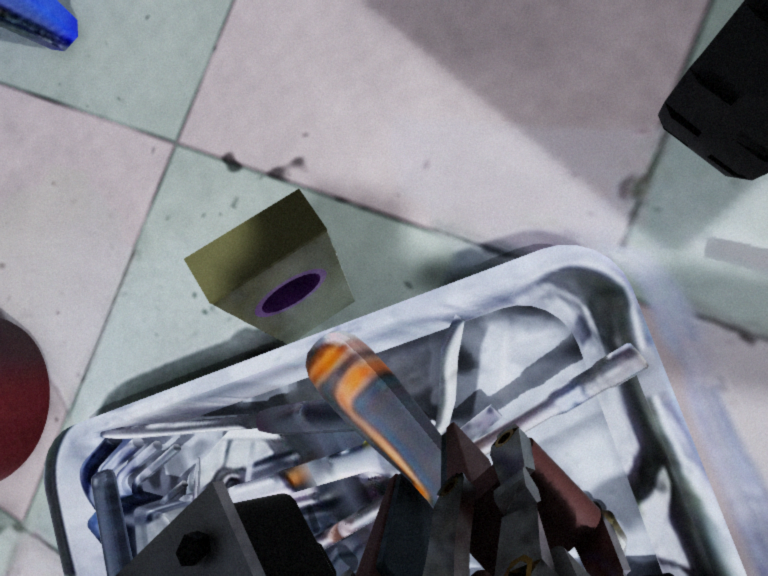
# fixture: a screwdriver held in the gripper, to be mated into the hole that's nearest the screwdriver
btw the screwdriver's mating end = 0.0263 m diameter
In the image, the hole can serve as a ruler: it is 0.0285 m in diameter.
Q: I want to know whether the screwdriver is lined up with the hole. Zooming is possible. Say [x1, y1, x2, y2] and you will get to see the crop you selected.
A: [150, 140, 530, 520]
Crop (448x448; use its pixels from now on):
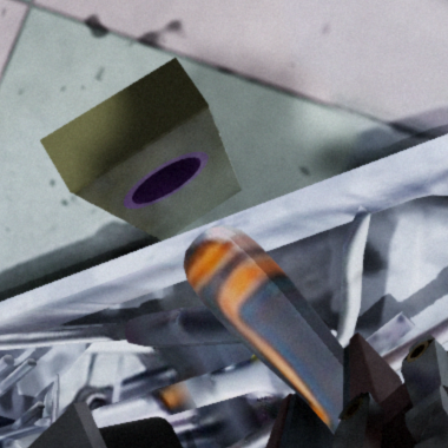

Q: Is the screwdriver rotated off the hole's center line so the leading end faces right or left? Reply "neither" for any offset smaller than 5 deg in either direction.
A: Left

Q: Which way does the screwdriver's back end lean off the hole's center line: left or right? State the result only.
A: Right

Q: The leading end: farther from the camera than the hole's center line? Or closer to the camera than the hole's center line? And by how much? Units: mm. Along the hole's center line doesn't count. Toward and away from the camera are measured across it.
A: Closer, 1.4 mm

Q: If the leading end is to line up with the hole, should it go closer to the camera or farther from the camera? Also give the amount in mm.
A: Farther, 1.4 mm

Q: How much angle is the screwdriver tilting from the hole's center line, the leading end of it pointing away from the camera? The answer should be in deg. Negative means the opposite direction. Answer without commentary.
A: -4.5

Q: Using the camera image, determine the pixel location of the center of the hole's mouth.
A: (167, 181)

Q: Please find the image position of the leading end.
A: (198, 236)

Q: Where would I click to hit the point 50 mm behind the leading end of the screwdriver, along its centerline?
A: (295, 343)

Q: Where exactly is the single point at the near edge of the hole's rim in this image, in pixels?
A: (160, 169)

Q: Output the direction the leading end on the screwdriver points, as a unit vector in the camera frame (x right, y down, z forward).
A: [-0.69, -0.72, 0.11]

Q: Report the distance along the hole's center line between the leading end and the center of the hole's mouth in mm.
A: 24.4 mm

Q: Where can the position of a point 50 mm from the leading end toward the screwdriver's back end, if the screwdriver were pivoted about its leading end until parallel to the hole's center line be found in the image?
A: (277, 360)

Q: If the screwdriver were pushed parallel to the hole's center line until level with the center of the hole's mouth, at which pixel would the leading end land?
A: (163, 182)
